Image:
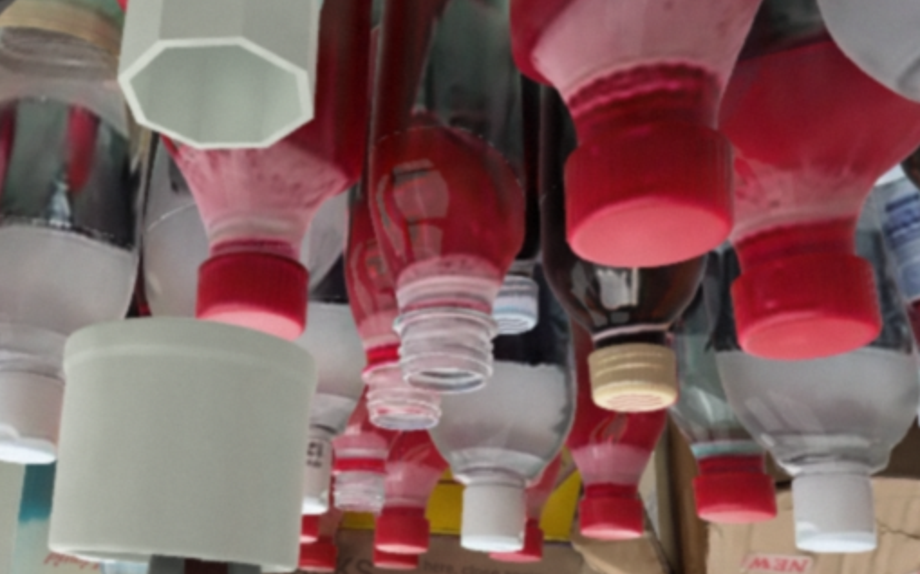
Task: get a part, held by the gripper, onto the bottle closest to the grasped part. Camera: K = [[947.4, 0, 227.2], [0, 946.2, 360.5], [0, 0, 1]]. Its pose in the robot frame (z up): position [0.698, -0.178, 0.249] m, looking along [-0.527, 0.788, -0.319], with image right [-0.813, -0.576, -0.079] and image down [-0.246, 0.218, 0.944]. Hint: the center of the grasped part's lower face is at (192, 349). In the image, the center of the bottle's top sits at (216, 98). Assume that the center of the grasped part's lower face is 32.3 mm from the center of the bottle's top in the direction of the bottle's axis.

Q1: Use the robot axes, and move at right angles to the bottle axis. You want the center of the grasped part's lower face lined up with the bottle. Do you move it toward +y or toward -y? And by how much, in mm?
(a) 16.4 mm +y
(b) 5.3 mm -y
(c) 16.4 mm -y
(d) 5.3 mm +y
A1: b
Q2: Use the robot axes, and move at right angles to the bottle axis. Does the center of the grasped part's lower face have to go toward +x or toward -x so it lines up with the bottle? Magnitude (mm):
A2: +x, 3.3 mm
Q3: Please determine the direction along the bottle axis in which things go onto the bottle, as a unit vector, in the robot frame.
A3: [0.00, 0.00, -1.00]
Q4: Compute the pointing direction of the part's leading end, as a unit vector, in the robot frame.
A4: [0.04, -0.05, -1.00]
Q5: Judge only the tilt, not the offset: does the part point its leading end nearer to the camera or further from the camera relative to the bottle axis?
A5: Nearer
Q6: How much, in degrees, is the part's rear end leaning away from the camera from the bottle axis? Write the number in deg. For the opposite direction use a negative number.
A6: 4
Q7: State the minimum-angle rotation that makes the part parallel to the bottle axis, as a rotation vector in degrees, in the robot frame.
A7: [3, 2, 0]
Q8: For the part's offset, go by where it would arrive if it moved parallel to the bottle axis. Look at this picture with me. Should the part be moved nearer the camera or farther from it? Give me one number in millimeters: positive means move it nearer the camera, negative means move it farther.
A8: +6.3 mm
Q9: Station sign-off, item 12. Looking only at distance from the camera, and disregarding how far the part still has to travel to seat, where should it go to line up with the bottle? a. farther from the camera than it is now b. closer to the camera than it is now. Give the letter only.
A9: b
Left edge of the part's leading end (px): (67, 337)
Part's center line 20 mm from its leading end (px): (178, 510)
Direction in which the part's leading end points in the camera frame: [0.08, -0.96, 0.26]
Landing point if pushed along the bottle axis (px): (214, 125)
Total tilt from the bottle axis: 4°
